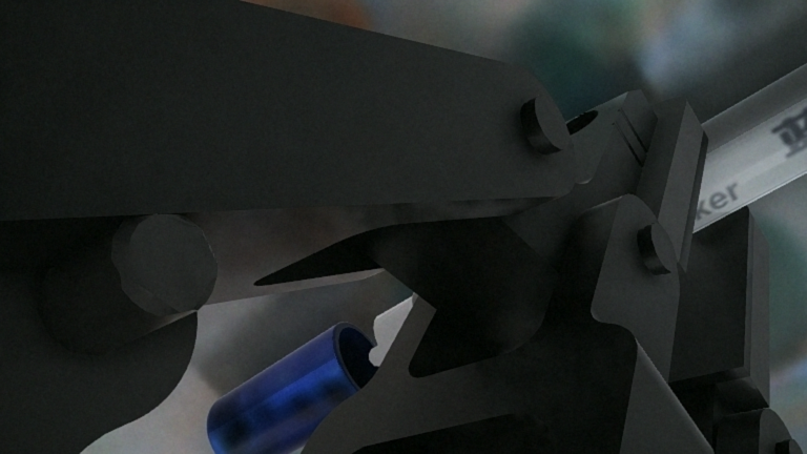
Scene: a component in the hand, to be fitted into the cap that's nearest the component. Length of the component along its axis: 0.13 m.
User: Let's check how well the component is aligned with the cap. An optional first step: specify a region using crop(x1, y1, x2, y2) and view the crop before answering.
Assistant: crop(300, 310, 440, 450)
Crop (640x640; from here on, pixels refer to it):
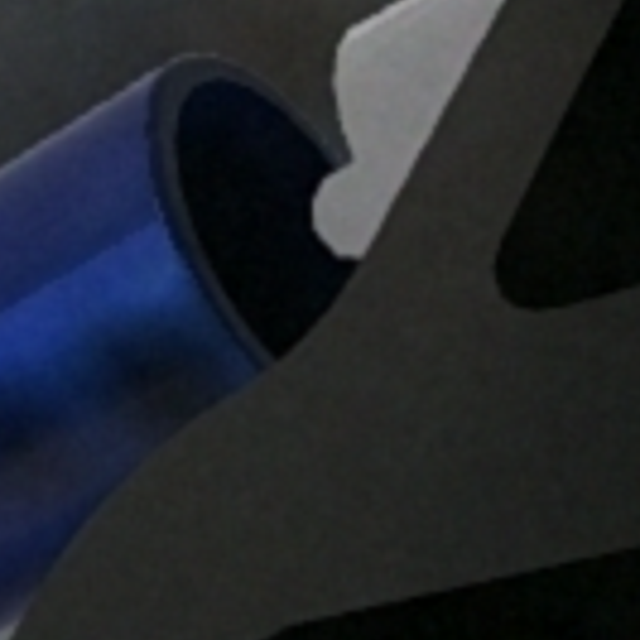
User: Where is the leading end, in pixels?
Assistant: (322, 232)
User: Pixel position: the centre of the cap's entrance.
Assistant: (288, 238)
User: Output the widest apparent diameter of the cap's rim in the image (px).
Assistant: 360 px
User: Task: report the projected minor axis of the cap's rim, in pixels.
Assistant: 158 px
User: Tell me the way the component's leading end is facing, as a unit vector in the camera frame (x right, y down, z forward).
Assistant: [-0.81, 0.50, 0.31]
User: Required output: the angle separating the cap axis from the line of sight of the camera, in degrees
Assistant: 64 degrees
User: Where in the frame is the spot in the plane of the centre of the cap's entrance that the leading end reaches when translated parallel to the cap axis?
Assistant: (300, 245)
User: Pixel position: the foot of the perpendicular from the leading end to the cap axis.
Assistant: (310, 226)
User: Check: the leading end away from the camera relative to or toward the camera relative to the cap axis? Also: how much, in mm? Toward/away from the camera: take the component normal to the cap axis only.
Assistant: Away, 0.6 mm
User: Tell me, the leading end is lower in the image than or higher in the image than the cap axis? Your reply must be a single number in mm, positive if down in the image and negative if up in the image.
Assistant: 0.4
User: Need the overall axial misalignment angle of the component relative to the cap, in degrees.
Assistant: 1 degree
